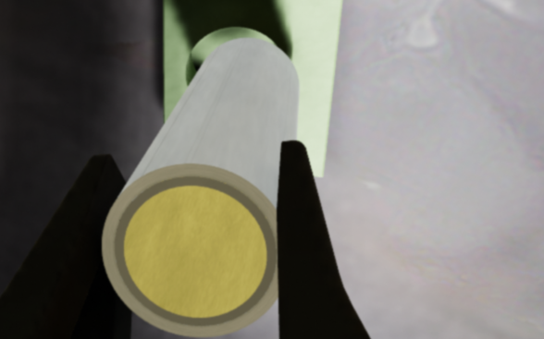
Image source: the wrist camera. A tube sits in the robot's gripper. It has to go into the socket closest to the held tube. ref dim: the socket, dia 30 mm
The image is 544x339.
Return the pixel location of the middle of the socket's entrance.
(236, 75)

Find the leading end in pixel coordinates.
(247, 88)

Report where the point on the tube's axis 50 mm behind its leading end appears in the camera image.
(231, 140)

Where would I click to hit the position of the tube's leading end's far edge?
(242, 137)

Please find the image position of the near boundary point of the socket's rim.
(241, 27)

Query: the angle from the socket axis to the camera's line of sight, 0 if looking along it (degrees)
24 deg

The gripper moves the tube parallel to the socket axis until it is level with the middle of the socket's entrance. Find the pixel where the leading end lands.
(249, 73)

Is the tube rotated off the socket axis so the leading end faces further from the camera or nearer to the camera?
further

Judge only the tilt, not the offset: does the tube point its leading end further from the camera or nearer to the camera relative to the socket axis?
further

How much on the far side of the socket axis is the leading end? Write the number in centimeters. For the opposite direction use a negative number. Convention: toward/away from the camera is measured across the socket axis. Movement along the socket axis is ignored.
-0.1

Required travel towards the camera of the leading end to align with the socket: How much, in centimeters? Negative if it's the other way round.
-0.1

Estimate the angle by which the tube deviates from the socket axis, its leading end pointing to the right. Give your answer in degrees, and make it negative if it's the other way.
3

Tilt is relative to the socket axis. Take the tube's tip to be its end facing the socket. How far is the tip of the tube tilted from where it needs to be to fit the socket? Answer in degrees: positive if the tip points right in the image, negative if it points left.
+3°

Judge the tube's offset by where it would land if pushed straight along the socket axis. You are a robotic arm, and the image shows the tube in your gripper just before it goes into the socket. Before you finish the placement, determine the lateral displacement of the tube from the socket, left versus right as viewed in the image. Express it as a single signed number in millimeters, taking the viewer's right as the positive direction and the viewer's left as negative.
+4 mm

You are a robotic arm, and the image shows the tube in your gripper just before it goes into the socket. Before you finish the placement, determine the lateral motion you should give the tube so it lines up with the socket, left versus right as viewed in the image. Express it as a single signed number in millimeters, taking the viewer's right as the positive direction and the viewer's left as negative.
-4 mm

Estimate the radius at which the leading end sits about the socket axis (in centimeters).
0.4 cm
